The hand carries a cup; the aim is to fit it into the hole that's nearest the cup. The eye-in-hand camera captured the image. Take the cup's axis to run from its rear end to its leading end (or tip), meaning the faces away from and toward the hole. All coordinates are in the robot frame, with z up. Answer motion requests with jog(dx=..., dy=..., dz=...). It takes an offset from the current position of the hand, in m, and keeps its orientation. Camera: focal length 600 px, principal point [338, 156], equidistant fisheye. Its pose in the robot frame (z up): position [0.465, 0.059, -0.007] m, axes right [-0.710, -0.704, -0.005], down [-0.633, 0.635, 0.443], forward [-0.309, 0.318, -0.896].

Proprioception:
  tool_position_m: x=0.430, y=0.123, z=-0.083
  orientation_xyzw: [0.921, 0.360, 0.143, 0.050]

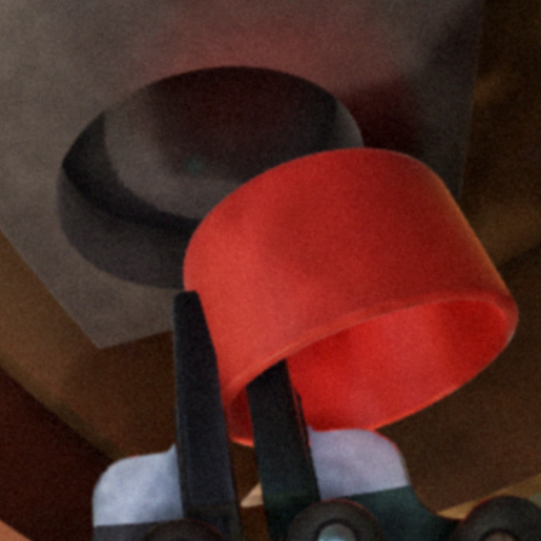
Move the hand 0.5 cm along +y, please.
jog(dx=0.000, dy=0.005, dz=0.000)
